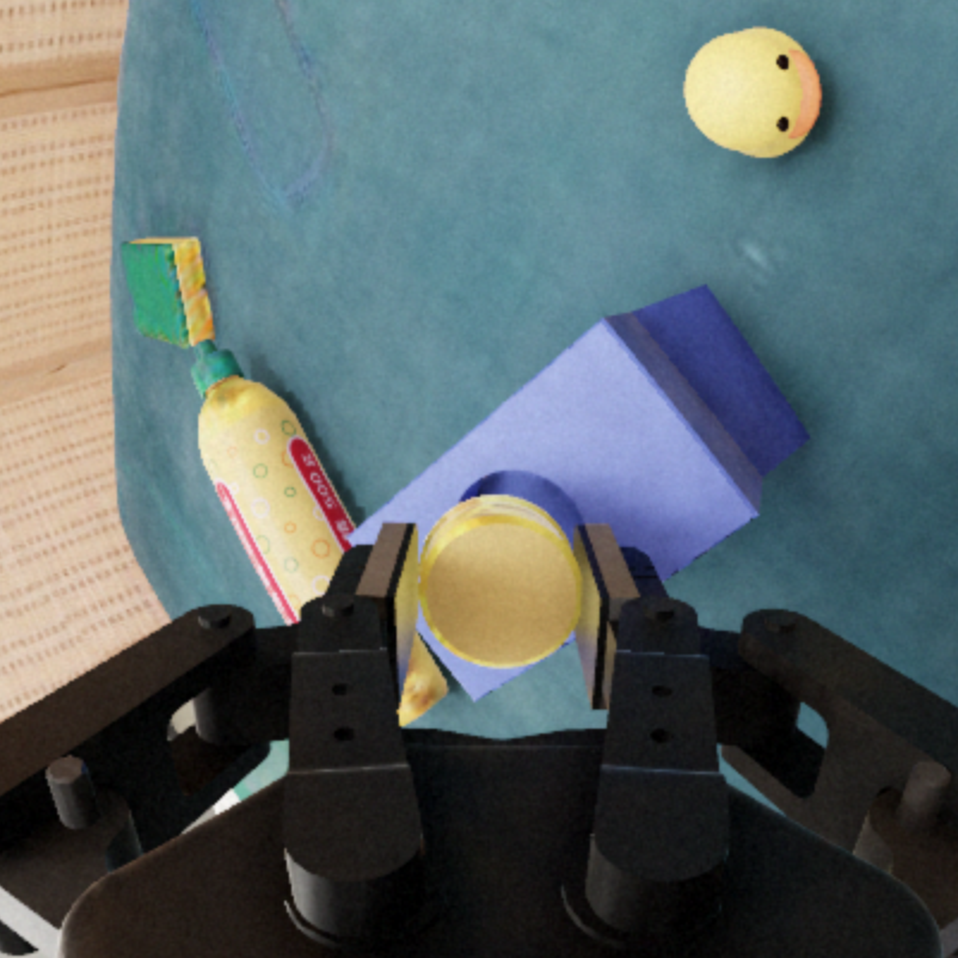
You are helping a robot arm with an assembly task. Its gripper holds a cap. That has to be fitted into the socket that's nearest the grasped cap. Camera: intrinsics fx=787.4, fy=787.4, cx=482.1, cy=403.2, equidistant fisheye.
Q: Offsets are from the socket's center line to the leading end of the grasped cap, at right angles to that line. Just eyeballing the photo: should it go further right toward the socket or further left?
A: It should go further left.
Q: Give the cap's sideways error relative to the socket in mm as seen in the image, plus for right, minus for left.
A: +2.4 mm
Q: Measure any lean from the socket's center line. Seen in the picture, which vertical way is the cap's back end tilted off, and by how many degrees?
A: Up, 9°
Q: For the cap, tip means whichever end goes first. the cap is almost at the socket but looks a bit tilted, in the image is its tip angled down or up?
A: its tip is angled down.
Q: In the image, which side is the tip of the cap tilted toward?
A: Left
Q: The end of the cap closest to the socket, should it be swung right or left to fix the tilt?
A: It should be swung right.
